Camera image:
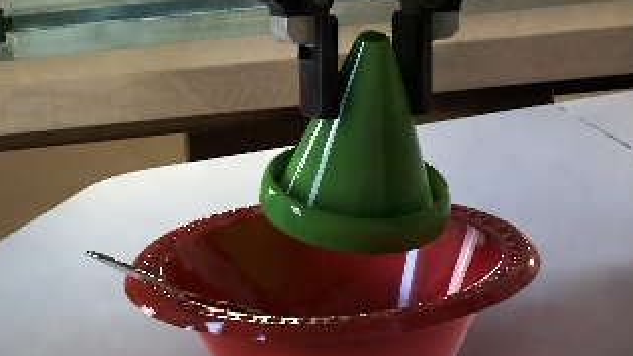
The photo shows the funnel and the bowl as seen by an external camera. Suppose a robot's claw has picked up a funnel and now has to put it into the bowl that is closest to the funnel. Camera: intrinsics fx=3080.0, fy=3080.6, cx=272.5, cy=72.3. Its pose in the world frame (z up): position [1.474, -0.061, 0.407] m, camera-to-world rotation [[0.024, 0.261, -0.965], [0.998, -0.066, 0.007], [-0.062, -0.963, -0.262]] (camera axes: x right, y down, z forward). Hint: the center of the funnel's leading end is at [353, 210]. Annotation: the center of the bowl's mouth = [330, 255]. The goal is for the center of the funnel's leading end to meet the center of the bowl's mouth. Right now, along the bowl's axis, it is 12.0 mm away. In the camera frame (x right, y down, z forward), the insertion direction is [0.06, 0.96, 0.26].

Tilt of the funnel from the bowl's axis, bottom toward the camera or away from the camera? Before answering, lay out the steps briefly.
If it were straight, the funnel would be seen about 72° from end-on
It's seen about 63° from end-on
Its top leans 72 - 63 = 9° toward the camera, so its bottom points away from the camera
Final answer: away

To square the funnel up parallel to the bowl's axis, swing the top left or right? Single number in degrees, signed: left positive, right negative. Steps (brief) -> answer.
Bottom at [353, 210]
50 mm back along its center line: [369, 87]
If it were straight, that would be at [346, 79]
The difference has a component of 22.9 px right
At about 2.77 px/mm, that's 22.9 / 2.77 = 8.3 mm
Its top leans asin(8.3 / 50) = 10° that way, so its bottom points left
Final answer: 10

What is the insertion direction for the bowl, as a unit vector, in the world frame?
[0.00, 0.00, -1.00]

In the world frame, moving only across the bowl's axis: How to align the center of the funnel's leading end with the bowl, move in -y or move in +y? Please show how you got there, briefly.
Move right ≈ -9.2 mm, along [0.03, 1.00, 0.00]
Move away from the camera ≈ -13.8 mm, along [-1.00, 0.03, 0.00]
y: -9.2 × 1.0 + -13.8 × 0.03 = -9.6 mm
Final answer: -y

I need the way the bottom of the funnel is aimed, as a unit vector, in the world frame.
[-0.17, -0.16, -0.97]

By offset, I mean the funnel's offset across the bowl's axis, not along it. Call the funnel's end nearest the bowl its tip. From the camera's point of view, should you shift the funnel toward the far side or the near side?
The near side

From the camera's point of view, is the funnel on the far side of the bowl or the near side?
The far side

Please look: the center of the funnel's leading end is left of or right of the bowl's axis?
right

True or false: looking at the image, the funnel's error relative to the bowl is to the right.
True
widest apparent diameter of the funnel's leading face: 191 px
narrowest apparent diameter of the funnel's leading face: 86 px
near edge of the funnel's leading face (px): [354, 256]
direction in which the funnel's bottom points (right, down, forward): [-0.10, 0.90, 0.42]
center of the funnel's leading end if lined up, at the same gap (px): [329, 223]
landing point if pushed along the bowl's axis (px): [355, 241]
